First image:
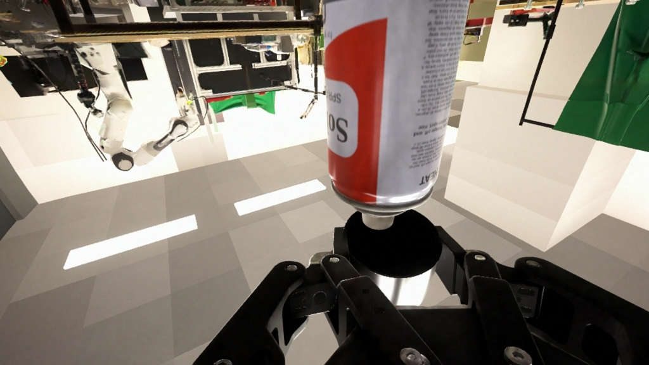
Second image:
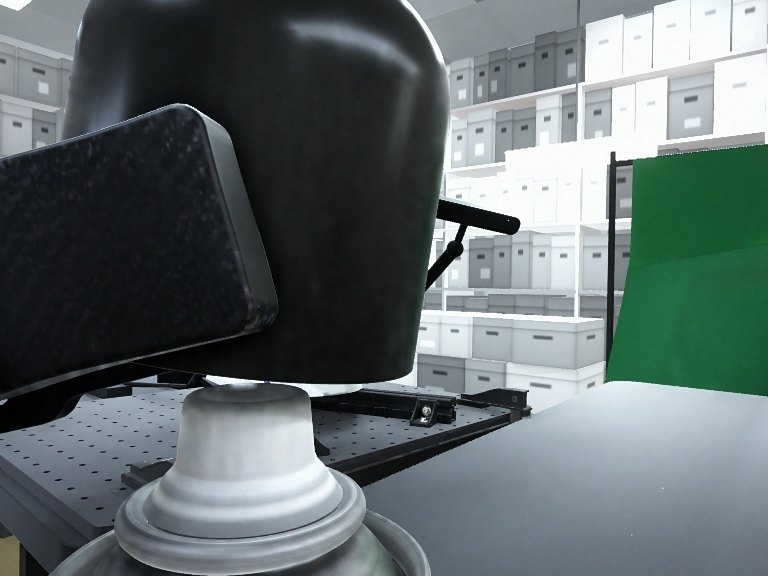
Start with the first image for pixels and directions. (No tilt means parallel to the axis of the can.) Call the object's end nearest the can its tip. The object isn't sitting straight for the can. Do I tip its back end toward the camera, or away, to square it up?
Toward
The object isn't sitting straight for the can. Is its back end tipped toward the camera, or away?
Away
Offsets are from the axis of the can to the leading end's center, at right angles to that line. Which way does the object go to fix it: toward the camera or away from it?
Away from the camera, 3 mm.
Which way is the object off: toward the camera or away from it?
Toward the camera, 3 mm.
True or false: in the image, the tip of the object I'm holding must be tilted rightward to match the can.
False
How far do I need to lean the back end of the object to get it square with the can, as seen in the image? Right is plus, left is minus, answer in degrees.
2°
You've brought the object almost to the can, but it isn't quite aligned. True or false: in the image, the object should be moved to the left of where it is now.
True
